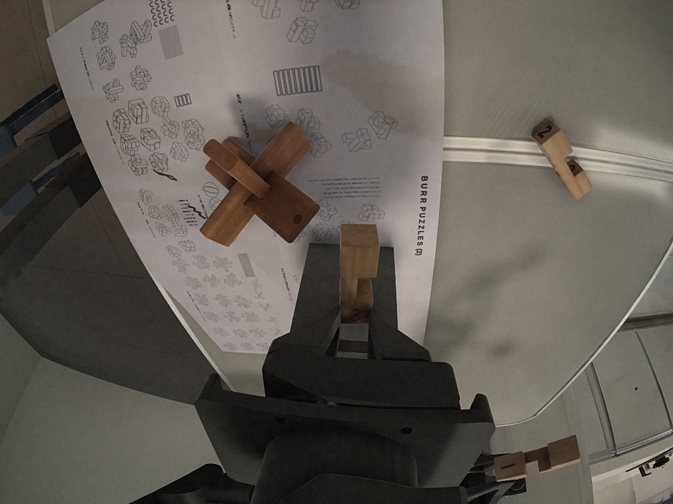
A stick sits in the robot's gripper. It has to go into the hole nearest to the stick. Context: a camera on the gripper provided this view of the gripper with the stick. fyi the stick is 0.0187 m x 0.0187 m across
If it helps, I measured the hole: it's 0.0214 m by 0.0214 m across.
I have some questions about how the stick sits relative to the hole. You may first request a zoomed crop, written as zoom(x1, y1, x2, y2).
zoom(280, 210, 450, 380)
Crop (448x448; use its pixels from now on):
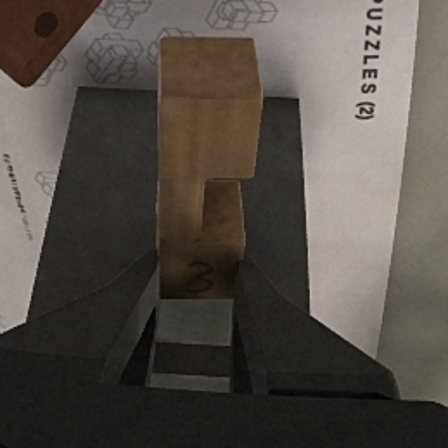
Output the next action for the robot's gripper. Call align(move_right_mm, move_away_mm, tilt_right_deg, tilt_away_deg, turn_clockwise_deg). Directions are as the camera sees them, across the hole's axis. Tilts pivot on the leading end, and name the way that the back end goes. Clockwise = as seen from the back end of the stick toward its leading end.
align(-0.4, 0.4, 0, 0, 5)
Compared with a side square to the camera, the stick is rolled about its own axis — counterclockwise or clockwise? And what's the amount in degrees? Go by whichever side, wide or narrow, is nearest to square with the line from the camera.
5° counterclockwise
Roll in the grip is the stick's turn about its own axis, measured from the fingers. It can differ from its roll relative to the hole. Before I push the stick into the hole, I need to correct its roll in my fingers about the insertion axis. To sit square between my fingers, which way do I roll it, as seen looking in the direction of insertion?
Clockwise
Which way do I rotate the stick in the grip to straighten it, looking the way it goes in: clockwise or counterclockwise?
clockwise
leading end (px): (196, 269)
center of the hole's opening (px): (192, 304)
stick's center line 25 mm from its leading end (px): (201, 198)
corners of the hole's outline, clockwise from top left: (153, 268), (236, 273), (234, 342), (145, 337)
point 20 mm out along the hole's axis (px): (195, 255)
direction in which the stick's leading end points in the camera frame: [0.00, 0.74, 0.67]
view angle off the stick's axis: 38°
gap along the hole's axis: 15.1 mm
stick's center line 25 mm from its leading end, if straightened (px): (200, 198)
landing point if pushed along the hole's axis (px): (194, 305)
